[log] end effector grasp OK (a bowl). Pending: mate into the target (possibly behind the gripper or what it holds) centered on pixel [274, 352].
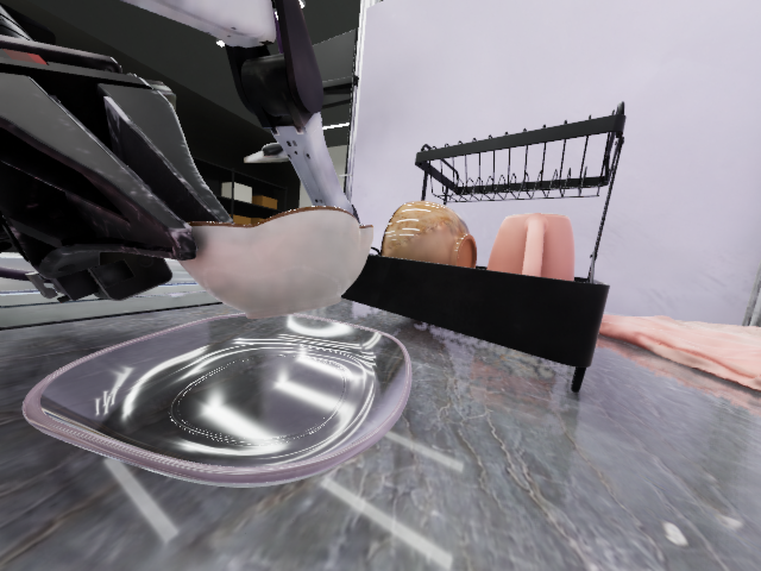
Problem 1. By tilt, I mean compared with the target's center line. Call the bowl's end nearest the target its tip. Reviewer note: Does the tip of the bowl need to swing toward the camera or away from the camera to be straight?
The tip needs to swing 10° away from the camera.
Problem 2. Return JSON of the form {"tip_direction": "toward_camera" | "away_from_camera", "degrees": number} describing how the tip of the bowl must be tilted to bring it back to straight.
{"tip_direction": "away_from_camera", "degrees": 10}
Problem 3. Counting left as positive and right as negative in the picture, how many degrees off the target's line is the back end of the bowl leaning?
12°
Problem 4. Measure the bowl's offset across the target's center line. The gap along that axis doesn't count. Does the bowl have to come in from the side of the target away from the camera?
Yes
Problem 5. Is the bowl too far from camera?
Yes
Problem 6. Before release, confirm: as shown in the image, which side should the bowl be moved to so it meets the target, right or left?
Left
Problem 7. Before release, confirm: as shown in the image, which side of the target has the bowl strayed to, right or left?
Right
